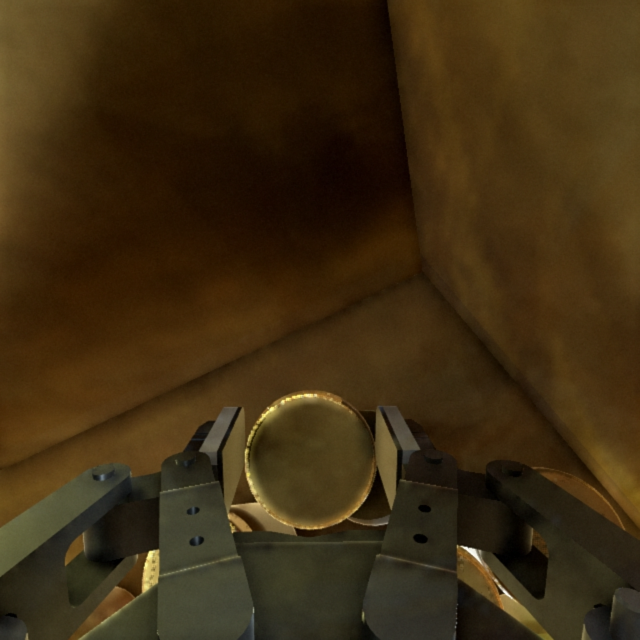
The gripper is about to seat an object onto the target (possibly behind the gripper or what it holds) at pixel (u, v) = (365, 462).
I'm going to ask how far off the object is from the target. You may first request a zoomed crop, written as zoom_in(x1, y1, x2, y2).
zoom_in(160, 330, 450, 620)
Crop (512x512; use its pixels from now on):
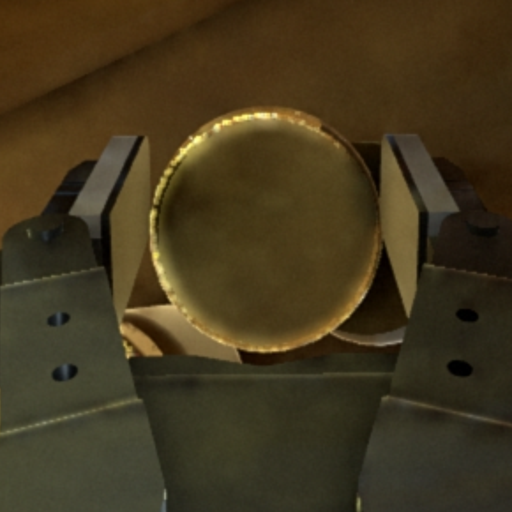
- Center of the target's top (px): [362, 234]
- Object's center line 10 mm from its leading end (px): [266, 228]
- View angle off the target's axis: 6°
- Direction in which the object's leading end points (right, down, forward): [-0.01, 0.16, 0.99]
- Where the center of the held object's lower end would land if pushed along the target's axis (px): [279, 224]
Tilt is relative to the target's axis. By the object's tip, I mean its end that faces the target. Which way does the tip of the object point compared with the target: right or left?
Left
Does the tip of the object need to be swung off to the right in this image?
Yes.
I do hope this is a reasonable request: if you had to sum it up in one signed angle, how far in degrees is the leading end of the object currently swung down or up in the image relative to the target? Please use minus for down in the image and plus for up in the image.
+12°
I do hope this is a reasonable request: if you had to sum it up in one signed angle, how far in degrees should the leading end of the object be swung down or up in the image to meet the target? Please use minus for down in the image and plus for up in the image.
-12°
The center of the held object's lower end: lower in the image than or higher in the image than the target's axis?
Higher
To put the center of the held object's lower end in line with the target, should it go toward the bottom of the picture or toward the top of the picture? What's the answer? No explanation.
Down
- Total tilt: 17°
